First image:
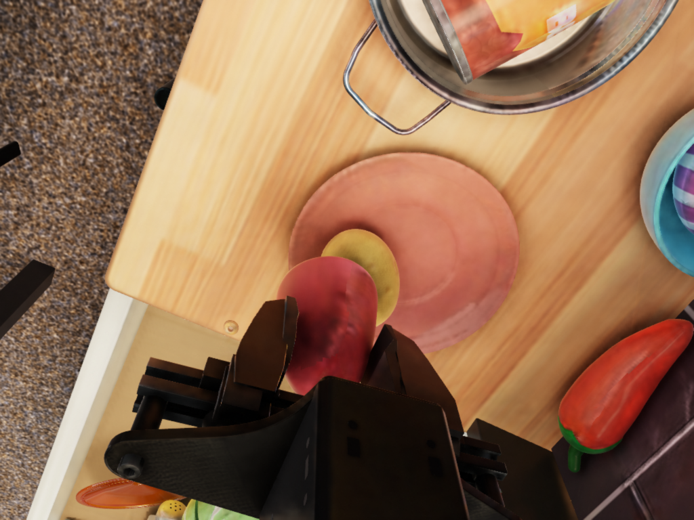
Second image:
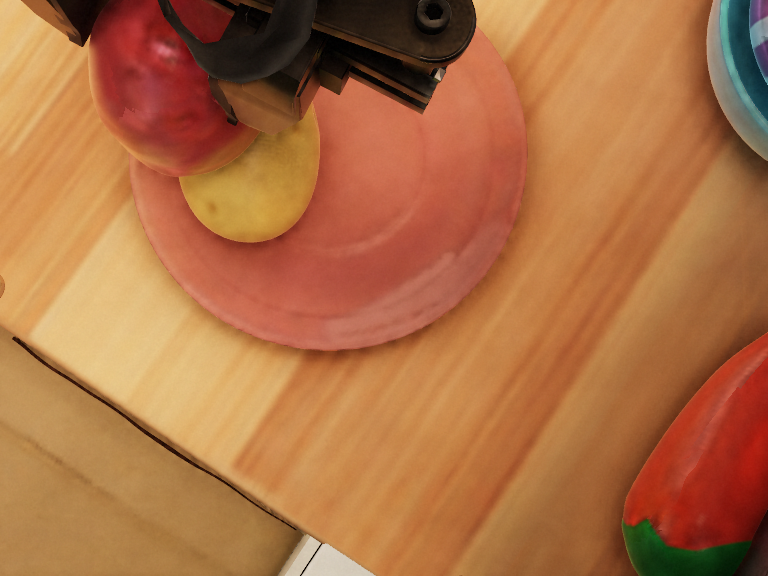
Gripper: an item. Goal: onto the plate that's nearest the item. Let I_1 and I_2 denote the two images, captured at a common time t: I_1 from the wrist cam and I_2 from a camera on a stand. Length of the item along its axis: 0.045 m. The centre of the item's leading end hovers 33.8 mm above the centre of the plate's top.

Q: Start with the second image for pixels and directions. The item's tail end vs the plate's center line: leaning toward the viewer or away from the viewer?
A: Toward
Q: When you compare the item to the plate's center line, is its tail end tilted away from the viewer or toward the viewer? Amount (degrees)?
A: 9° toward
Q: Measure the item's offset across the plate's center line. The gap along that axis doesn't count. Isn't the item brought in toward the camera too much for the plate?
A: No
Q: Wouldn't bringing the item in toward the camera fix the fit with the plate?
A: Yes
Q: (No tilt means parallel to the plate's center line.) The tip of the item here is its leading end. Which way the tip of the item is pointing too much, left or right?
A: It points too much to the right.
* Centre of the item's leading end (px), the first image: (328, 298)
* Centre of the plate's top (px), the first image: (402, 260)
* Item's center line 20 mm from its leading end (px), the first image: (326, 336)
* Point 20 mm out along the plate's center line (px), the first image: (406, 285)
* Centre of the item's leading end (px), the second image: (193, 85)
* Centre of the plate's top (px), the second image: (329, 152)
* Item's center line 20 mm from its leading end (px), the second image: (178, 68)
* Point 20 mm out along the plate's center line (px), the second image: (329, 129)
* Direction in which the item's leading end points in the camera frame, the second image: [-0.02, -0.01, 1.00]
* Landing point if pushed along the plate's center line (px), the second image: (210, 129)
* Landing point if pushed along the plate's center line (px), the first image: (332, 255)
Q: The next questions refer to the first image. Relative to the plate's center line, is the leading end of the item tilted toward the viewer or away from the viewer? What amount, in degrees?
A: 9° toward
